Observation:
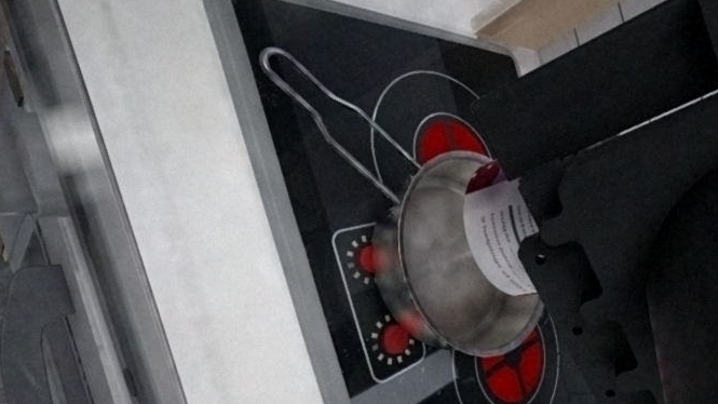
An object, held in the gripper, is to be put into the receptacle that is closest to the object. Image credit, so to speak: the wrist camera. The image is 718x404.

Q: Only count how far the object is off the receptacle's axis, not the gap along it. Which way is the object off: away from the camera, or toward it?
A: away

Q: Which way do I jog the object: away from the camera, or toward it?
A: toward

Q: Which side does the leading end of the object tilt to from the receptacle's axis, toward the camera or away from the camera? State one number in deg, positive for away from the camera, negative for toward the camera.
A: -0.9

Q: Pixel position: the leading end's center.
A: (512,227)

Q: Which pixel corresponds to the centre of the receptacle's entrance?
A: (487,250)

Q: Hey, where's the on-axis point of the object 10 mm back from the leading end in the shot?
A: (529,223)

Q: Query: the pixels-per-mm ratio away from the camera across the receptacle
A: 1.4

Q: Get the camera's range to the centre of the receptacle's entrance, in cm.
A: 20.5 cm

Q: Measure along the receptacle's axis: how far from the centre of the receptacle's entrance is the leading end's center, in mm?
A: 15.3 mm

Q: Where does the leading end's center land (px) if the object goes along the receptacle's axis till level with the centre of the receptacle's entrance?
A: (489,234)

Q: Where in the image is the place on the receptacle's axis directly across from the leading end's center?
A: (511,244)

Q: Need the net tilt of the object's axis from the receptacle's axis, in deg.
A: 1.0°
